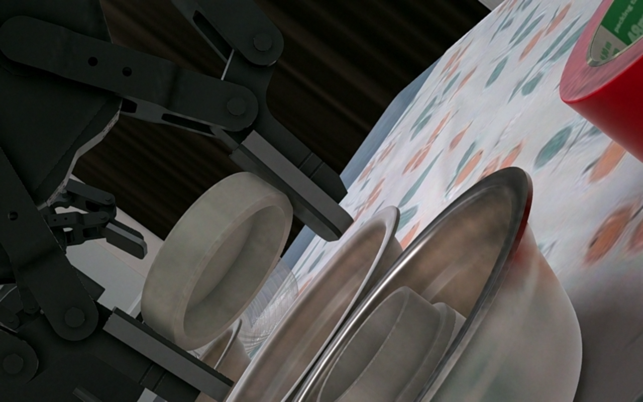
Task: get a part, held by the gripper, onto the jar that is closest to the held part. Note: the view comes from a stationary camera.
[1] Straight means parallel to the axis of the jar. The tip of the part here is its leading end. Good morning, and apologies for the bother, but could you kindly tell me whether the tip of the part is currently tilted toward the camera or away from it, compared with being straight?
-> Toward
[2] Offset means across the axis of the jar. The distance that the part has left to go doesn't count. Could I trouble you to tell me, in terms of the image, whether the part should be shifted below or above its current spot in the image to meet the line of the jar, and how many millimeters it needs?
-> Above, 4 mm
